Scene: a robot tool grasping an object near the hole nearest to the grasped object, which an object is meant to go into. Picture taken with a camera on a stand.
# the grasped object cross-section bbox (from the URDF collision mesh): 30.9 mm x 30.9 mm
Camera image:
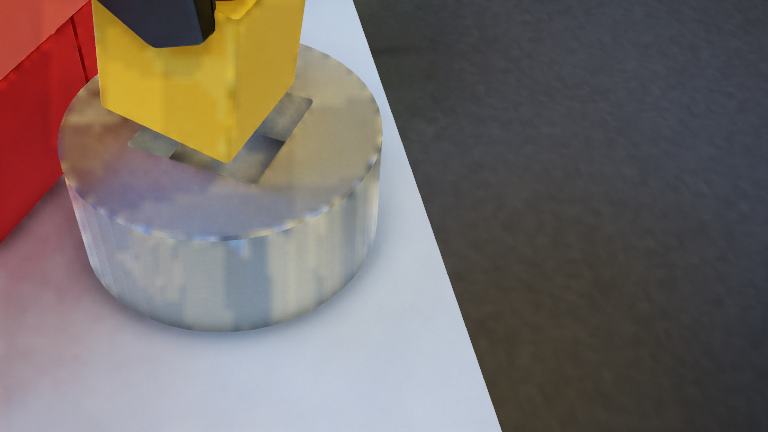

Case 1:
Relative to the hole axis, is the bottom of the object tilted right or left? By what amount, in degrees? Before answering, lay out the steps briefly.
Bottom at (201, 93)
10 mm back along its center line: (202, 58)
If it were straight, that would be at (196, 55)
The difference has a component of 5.5 px right
At about 4.82 px/mm, that's 5.5 / 4.82 = 1.1 mm
Its upper end leans asin(1.1 / 10) = 6° that way, so its bottom points left
Answer: Left, 6°
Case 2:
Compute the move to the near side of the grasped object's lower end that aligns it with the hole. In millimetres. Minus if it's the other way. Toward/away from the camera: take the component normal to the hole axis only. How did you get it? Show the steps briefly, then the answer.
Bottom at (201, 93), hole at (223, 121)
Gap along the axis ≈ 9.3 mm
Pushed straight in, it lands at (205, 125)
Its miss has a component of 2.0 px to the near side
Scale that way ≈ 2.81 px/mm
Offset = 2.0 / 2.81 = 0.7 mm
Answer: -0.7
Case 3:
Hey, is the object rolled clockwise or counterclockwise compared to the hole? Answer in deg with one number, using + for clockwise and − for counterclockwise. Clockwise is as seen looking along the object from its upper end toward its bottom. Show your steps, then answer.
Across its bottom, its midline runs from (140, 65) to (263, 121)
Matched to the hole, that would run from (138, 67) to (265, 119)
So it's rolled about 2° clockwise
Answer: 2
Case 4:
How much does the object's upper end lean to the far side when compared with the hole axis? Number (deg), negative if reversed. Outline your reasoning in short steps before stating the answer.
If it were straight, the object would be seen about 52° from end-on
It's seen about 46° from end-on
Its upper end leans 52 - 46 = 6° to the near side, so its bottom points to the far side
Answer: -6
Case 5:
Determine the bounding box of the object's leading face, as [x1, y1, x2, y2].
[98, 28, 295, 165]
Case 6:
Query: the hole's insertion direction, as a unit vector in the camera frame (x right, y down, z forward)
[-0.05, 0.69, 0.72]
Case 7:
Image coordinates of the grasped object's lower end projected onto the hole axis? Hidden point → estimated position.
(220, 89)
